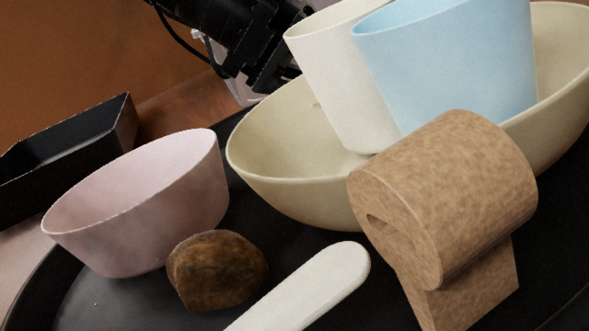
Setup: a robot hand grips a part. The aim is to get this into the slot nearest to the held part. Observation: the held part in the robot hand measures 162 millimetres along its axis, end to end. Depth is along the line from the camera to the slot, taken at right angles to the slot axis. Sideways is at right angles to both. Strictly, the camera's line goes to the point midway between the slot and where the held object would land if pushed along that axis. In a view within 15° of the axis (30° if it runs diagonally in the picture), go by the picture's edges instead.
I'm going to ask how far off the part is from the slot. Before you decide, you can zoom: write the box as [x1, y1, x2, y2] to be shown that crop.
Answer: [230, 61, 500, 331]
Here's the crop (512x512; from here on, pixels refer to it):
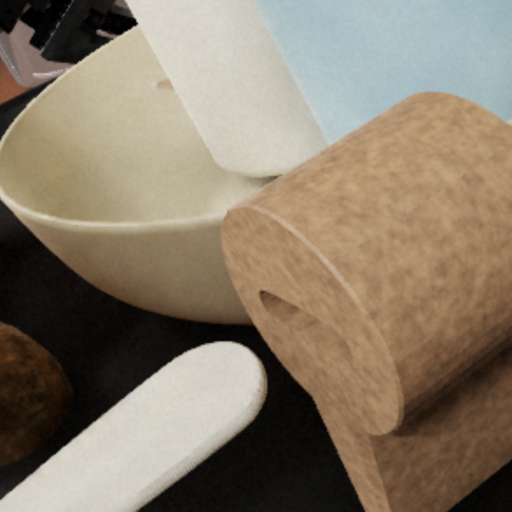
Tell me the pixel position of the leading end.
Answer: (251, 351)
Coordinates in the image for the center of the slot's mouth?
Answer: (301, 321)
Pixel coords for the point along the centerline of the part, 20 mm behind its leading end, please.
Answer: (158, 429)
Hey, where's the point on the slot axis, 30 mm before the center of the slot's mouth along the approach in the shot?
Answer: (144, 429)
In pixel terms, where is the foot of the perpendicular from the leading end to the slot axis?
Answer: (269, 343)
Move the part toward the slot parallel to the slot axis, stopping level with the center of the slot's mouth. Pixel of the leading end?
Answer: (282, 330)
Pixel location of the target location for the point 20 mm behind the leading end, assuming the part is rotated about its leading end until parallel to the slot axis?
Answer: (152, 420)
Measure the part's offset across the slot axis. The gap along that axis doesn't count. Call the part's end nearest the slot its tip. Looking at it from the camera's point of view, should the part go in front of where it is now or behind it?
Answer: front
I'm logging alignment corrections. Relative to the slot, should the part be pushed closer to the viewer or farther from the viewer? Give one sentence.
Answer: It should be pushed closer to the viewer.
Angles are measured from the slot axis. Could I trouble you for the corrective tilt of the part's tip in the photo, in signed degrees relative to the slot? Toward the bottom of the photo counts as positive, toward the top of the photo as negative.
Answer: +5°
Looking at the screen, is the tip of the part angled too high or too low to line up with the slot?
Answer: Too high
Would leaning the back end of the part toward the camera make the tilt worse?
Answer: No
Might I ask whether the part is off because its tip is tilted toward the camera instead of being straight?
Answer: Yes
